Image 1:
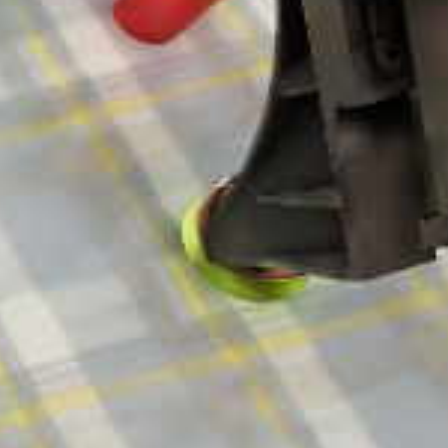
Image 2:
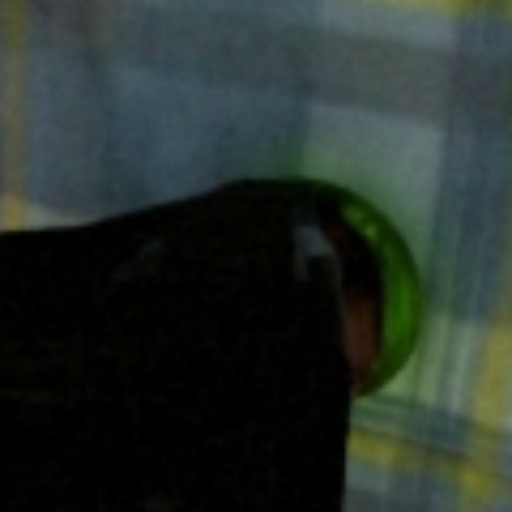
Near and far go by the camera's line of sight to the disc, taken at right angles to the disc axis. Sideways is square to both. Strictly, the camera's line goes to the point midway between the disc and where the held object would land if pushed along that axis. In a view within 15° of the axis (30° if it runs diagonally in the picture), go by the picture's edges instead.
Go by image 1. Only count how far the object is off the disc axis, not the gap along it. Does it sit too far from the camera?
Yes.

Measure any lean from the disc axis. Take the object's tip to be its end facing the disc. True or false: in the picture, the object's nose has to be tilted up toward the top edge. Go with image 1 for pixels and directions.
False

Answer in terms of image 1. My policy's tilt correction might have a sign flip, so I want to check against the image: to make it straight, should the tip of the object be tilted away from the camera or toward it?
The tip should be tilted toward the camera.

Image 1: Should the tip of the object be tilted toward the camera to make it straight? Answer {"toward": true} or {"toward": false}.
{"toward": true}

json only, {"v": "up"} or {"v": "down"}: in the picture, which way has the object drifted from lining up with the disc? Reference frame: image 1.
{"v": "up"}

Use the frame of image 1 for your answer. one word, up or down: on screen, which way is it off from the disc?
up
